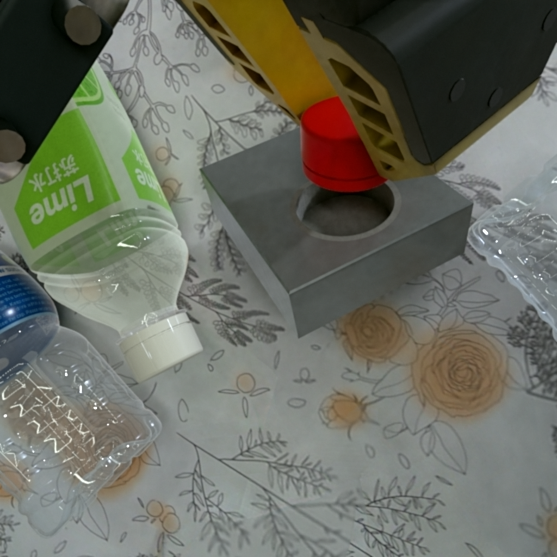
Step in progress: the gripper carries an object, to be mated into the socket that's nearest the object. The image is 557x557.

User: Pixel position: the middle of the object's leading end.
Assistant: (349, 164)

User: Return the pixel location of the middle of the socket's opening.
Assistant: (344, 202)

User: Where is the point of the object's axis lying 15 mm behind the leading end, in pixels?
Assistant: (350, 120)

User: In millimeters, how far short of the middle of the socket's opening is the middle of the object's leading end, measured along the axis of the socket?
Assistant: 10.7 mm

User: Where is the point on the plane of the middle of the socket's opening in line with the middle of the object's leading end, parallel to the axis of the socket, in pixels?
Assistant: (350, 191)

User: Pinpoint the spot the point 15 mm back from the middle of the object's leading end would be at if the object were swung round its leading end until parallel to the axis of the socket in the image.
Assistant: (346, 122)

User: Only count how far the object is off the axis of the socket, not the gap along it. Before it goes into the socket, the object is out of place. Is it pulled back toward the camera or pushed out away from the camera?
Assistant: Pushed out

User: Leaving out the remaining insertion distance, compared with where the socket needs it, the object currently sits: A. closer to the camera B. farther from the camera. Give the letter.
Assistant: B

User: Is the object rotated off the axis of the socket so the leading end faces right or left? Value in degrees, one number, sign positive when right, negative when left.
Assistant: -4

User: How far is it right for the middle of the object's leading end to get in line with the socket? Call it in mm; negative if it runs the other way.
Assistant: -2.3

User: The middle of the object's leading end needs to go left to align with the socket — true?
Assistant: yes

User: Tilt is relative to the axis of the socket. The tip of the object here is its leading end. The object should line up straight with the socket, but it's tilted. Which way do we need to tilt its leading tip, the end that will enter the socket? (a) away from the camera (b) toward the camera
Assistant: a
